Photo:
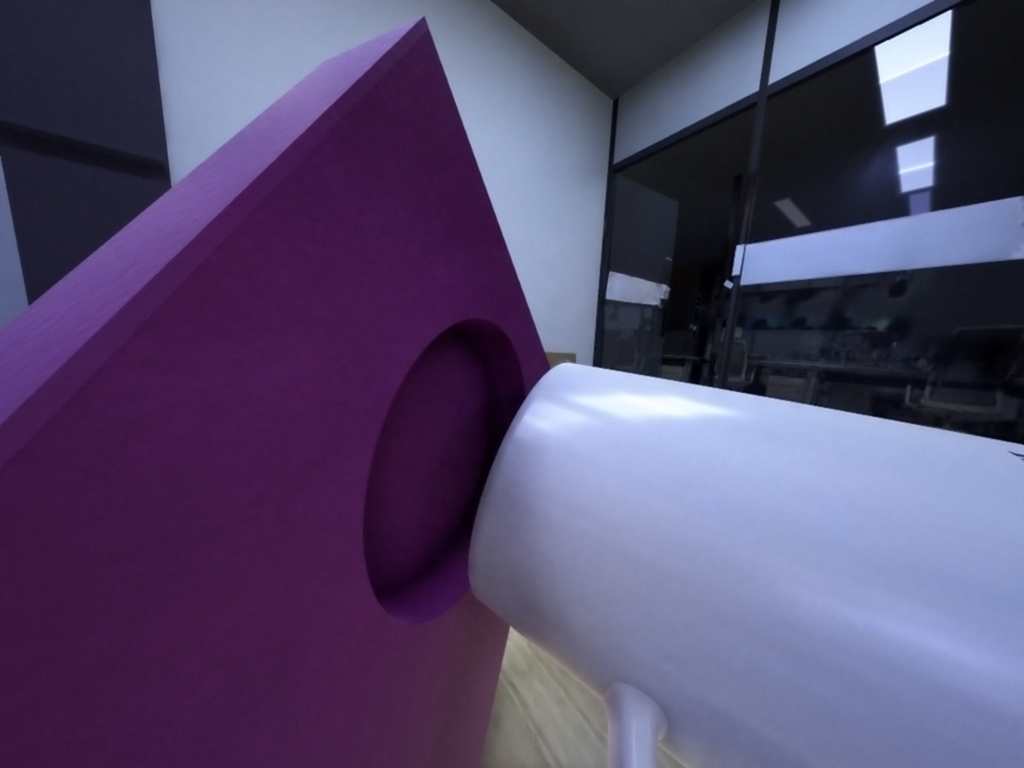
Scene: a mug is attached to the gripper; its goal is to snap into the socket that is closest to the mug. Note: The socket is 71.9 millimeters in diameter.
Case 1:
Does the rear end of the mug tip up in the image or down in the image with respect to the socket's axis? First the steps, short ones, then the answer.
Leading end at (531, 469)
50 mm back along its center line: (721, 553)
If it were straight, that would be at (727, 511)
The difference has a component of 43.5 px down in the image
At about 4.51 px/mm, that's 43.5 / 4.51 = 9.6 mm
Its rear end leans asin(9.6 / 50) = 11° that way, so its leading end points up in the image
So: down

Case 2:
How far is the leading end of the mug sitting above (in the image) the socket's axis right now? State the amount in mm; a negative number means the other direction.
-0.1

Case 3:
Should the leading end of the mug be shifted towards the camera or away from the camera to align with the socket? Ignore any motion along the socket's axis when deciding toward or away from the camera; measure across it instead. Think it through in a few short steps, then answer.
Leading end at (531, 469), socket at (478, 458)
Gap along the axis ≈ 9.5 mm
Pushed straight in, it lands at (502, 463)
Its miss has a component of 25.0 px away from the camera
Scale that way ≈ 1.4 px/mm
Offset = 25.0 / 1.4 = 17.9 mm
So: towards
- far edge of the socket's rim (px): (520, 467)
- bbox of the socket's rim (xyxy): [363, 319, 526, 623]
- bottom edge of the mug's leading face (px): (487, 583)
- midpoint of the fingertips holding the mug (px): (903, 530)
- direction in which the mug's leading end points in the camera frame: [-0.87, -0.28, 0.41]
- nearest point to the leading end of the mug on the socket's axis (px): (511, 465)
